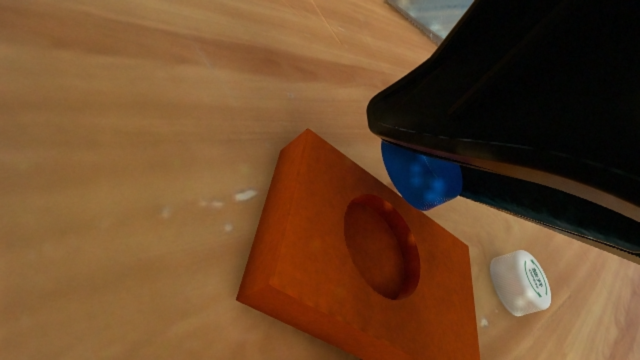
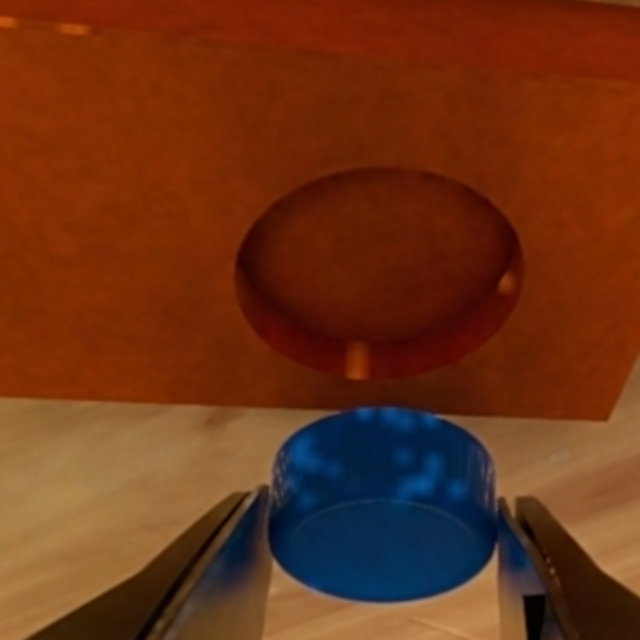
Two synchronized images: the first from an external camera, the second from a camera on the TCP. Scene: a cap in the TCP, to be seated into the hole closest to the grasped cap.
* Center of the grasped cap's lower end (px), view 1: x=408, y=169
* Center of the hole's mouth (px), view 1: x=384, y=244
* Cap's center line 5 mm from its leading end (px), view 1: x=421, y=163
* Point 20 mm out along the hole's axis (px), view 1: x=434, y=222
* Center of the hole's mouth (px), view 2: x=381, y=284
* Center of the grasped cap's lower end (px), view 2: x=384, y=477
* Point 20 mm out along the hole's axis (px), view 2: x=390, y=407
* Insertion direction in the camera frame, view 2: [-0.09, -0.80, 0.60]
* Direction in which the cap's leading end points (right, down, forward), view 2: [-0.02, -0.80, 0.60]
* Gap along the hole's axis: 12 mm
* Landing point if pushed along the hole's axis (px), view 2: x=379, y=406
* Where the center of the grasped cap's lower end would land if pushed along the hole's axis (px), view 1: x=382, y=185
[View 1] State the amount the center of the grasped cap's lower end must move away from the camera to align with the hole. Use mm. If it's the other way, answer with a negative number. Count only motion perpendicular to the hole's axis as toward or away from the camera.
-16
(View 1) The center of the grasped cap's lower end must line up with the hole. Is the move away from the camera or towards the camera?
Towards
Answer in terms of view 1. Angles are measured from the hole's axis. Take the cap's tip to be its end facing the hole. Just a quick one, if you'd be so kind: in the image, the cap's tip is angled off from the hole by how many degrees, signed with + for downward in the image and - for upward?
-2°
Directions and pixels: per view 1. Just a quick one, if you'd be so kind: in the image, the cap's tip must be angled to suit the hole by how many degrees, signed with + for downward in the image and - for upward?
+2°
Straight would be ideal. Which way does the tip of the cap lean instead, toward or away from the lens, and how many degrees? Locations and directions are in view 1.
Toward the lens, 3°
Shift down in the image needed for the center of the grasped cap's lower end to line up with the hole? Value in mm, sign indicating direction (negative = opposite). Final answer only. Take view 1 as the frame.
18
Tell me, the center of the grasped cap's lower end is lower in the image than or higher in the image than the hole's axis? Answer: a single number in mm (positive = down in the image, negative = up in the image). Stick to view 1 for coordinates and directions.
-18
